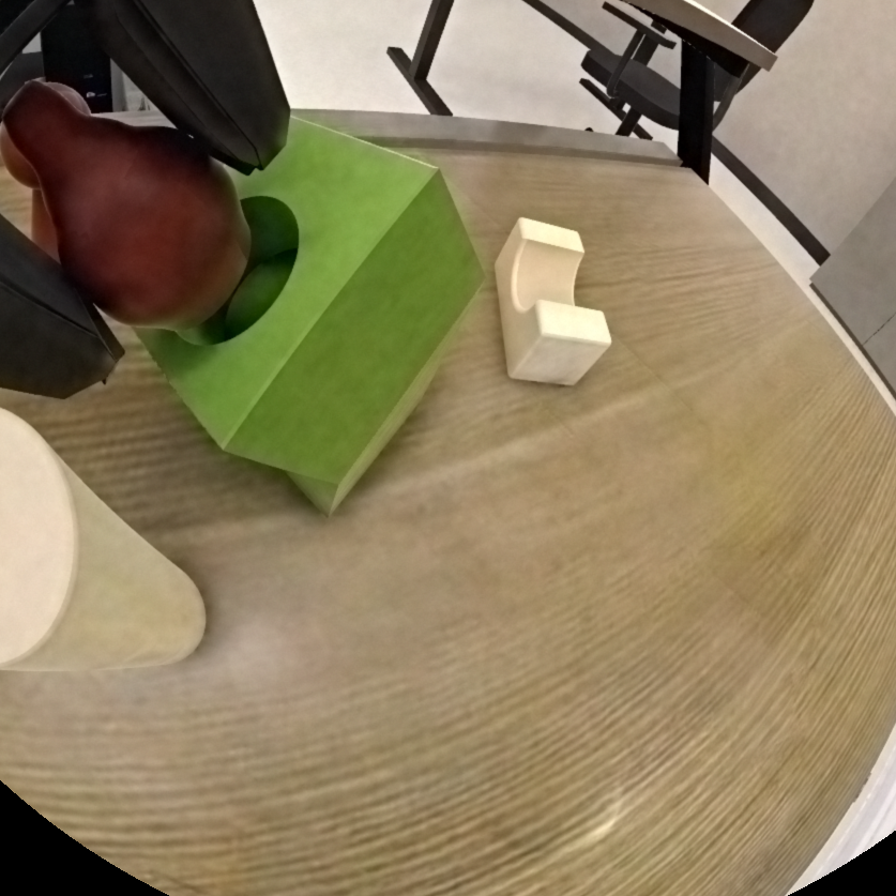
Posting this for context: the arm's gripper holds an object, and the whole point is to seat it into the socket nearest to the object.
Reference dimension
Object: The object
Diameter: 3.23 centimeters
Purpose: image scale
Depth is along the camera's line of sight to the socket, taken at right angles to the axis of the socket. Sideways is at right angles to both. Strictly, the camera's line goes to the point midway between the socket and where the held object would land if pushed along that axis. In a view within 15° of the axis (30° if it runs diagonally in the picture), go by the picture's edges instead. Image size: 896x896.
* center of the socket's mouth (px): [227, 265]
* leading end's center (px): [197, 267]
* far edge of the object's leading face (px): [171, 243]
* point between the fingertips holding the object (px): [164, 241]
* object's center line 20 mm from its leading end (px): [122, 203]
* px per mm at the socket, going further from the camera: 3.2
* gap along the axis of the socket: 5.4 mm
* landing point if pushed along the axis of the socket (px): [215, 282]
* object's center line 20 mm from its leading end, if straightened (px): [124, 203]
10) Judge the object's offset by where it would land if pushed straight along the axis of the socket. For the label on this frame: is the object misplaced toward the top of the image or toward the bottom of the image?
Bottom
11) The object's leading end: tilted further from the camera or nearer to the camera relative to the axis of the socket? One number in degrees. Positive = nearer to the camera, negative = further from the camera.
1
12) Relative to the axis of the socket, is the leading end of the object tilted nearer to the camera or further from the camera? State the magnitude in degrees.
1° nearer
